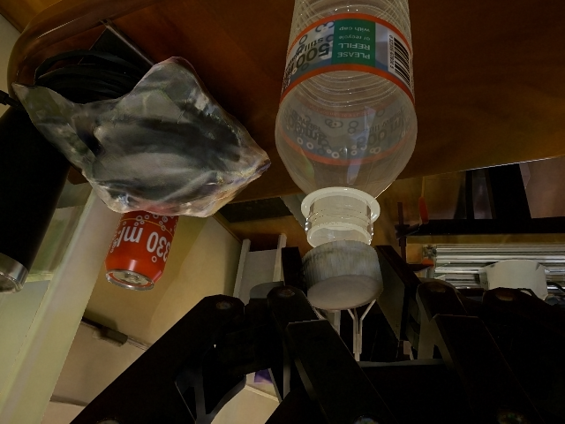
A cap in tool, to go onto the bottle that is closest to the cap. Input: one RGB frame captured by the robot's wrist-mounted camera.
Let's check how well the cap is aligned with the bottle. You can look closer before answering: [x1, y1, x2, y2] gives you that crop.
[260, 200, 390, 330]
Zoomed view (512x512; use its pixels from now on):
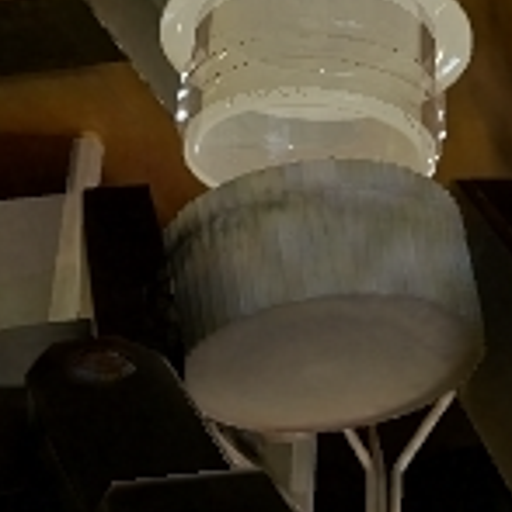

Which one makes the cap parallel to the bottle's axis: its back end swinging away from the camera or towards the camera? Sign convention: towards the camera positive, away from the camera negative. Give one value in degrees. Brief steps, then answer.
If it were straight, the cap would be seen about 65° from end-on
It's seen about 59° from end-on
Its back end leans 65 - 59 = 6° towards the camera, so its leading end points away from the camera
Final answer: -6

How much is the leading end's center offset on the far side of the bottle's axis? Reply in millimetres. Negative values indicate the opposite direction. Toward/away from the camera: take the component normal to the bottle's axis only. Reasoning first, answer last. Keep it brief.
Leading end at [307, 239], bottle at [308, 161]
Gap along the axis ≈ 6.0 mm
Pushed straight on, it lands at [310, 185]
Its miss has a component of 24.0 px away from the camera
Scale that way ≈ 4.48 px/mm
Offset = 24.0 / 4.48 = 5.4 mm
Final answer: 5.4

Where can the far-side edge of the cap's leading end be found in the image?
[307, 311]

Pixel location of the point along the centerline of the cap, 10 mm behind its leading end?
[323, 326]

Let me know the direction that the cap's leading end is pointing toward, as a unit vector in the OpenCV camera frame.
[-0.07, -0.78, 0.62]

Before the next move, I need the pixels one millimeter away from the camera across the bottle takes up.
4.6
